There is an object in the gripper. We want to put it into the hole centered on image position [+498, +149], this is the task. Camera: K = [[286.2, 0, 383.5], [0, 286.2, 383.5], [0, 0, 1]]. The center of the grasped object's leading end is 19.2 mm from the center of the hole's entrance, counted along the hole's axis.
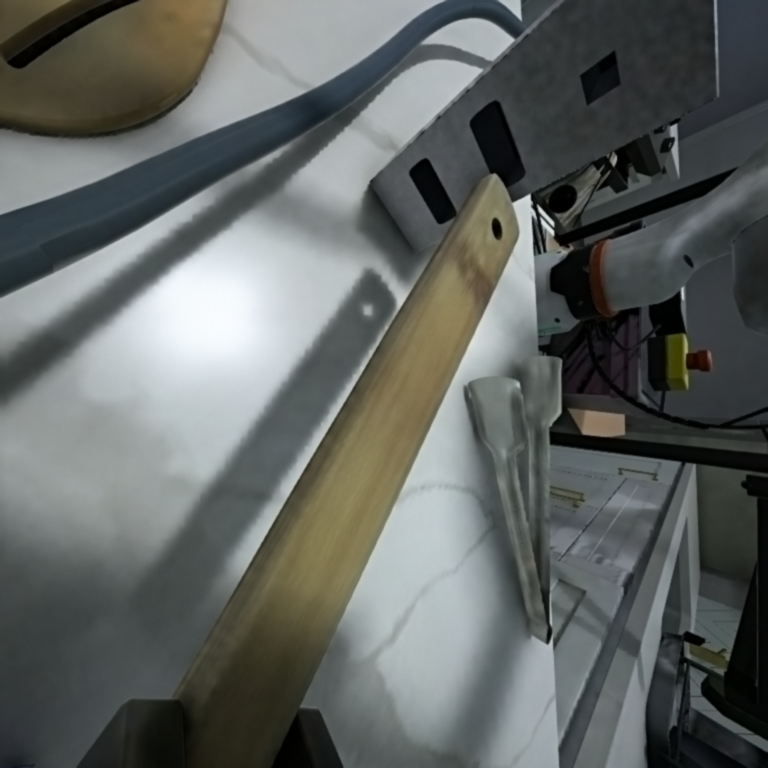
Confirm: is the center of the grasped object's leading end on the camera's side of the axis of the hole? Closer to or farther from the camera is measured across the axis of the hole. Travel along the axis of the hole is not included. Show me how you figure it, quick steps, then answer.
Leading end at (500, 203), hole at (498, 149)
Gap along the axis ≈ 19.2 mm
Pushed straight in, it lands at (514, 178)
Its miss has a component of 16.0 px away from the camera
Scale that way ≈ 3.06 px/mm
Offset = 16.0 / 3.06 = 5.2 mm
Final answer: No
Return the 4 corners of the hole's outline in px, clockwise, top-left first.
(467, 121), (497, 96), (527, 176), (498, 192)
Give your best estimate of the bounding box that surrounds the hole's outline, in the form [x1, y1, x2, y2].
[467, 96, 527, 192]
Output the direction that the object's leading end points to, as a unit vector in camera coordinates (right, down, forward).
[0.45, -0.79, 0.41]
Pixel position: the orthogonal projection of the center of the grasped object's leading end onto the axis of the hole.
(482, 173)
